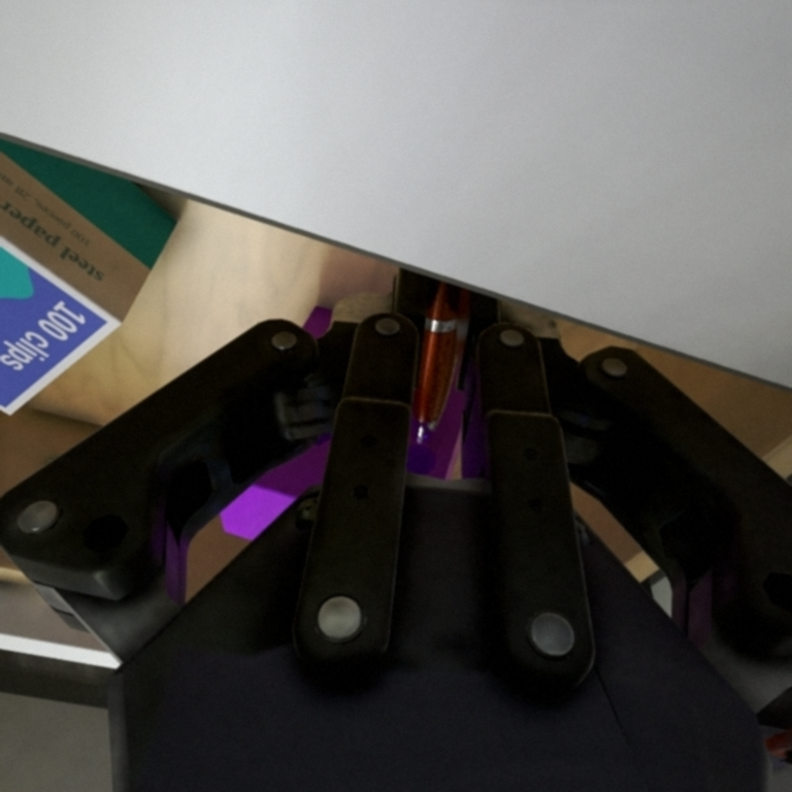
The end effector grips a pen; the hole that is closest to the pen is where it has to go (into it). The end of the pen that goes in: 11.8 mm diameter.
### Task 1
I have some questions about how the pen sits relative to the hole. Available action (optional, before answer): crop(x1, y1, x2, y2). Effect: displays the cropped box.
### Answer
crop(330, 350, 510, 530)
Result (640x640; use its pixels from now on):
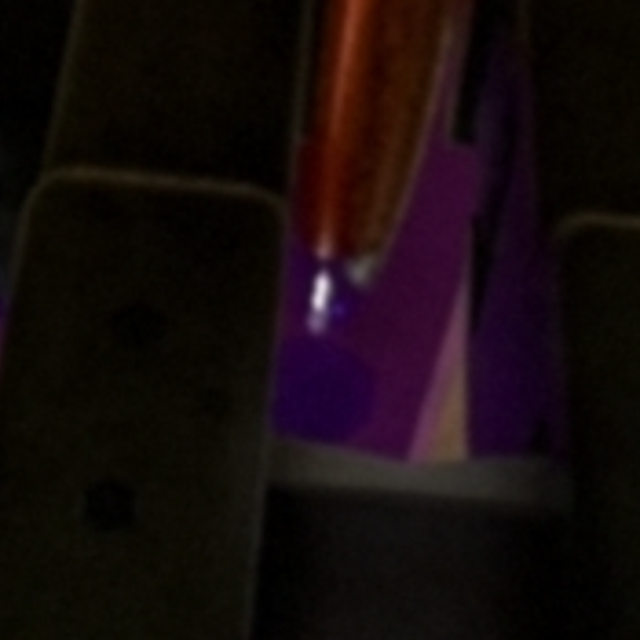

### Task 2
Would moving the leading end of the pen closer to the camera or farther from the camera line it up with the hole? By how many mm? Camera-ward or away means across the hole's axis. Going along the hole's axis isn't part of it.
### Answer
closer, 5 mm

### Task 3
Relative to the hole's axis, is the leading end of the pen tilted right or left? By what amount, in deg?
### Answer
left, 0.1°

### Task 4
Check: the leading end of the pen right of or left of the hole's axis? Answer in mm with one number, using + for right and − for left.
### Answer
+1

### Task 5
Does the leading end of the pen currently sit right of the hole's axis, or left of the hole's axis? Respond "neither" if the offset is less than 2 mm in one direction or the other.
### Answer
neither
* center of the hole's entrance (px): (309, 390)
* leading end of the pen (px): (325, 322)
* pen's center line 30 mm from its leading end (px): (358, 98)
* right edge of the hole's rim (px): (376, 400)
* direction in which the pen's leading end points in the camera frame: [-0.06, 0.67, 0.74]
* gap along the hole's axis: 5 mm
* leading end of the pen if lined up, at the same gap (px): (313, 360)
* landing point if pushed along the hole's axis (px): (321, 353)
